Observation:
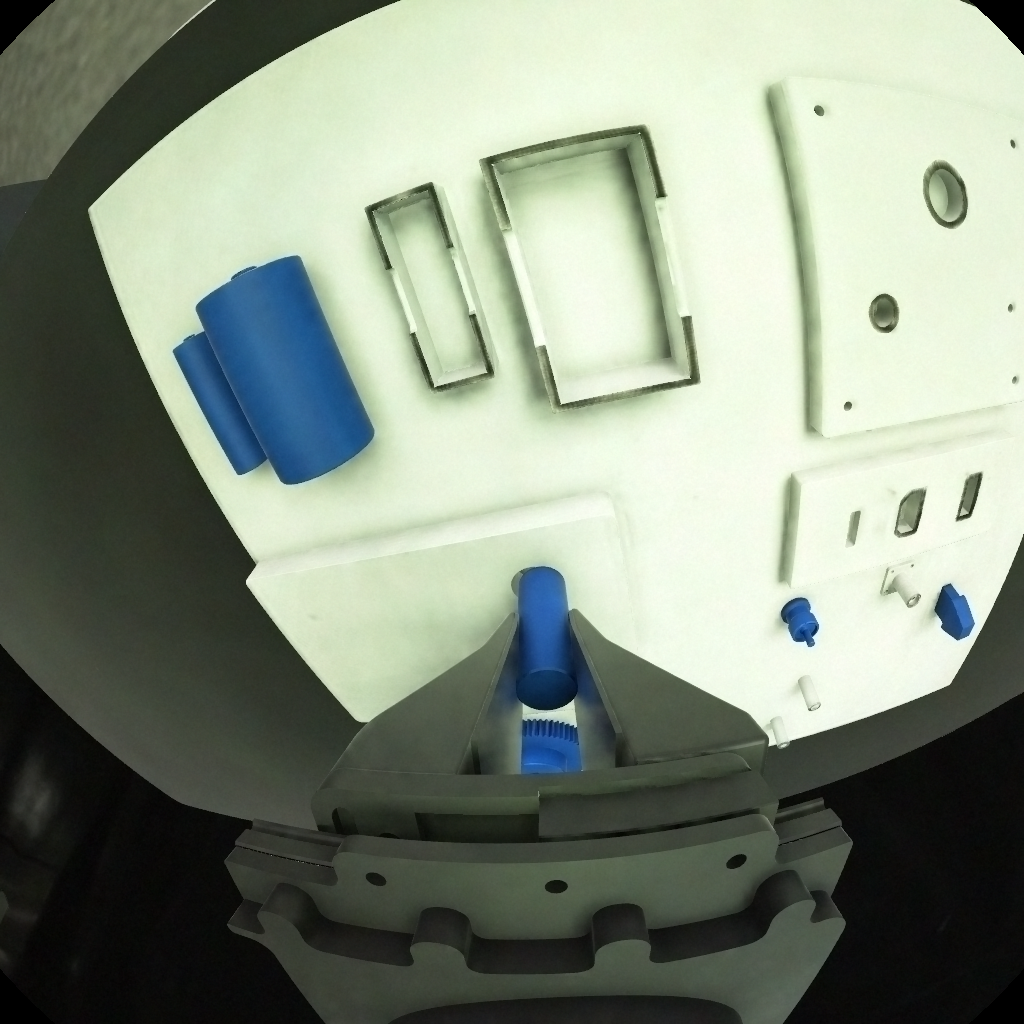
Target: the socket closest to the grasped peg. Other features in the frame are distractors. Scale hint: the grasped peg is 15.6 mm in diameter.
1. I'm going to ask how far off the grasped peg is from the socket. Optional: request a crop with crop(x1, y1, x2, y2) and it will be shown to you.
crop(400, 470, 670, 740)
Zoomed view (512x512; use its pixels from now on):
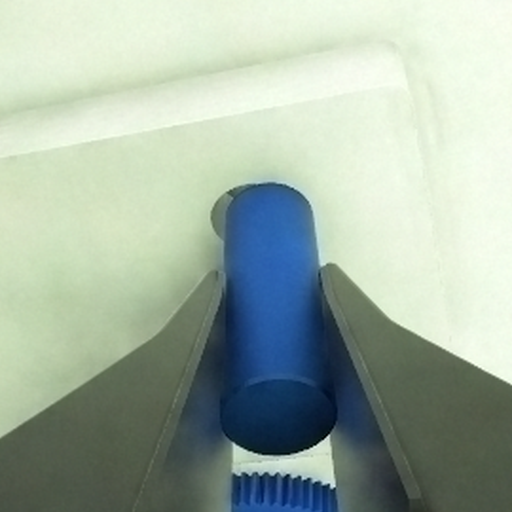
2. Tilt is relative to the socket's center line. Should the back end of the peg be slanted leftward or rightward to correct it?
It should be slanted leftward.
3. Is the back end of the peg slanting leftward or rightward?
It slants rightward.
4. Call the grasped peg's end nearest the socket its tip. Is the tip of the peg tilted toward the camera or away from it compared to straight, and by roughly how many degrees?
Away from the camera, 10°
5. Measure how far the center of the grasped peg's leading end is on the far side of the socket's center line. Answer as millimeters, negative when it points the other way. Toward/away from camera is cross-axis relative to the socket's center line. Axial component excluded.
-4.2
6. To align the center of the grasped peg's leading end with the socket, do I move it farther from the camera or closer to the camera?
farther
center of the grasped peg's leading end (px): (269, 219)
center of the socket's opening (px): (258, 220)
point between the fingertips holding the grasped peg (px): (279, 304)
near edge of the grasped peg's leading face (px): (270, 181)
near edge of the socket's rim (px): (259, 184)
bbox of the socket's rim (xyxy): [211, 184, 305, 253]
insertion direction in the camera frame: [0.07, -0.56, 0.83]
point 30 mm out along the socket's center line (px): (252, 347)
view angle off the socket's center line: 43°
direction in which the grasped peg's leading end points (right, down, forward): [0.03, -0.40, 0.92]
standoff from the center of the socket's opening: 4.2 mm
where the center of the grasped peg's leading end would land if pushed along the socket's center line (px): (269, 203)
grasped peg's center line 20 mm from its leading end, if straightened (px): (266, 303)
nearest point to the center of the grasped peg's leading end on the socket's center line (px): (257, 235)
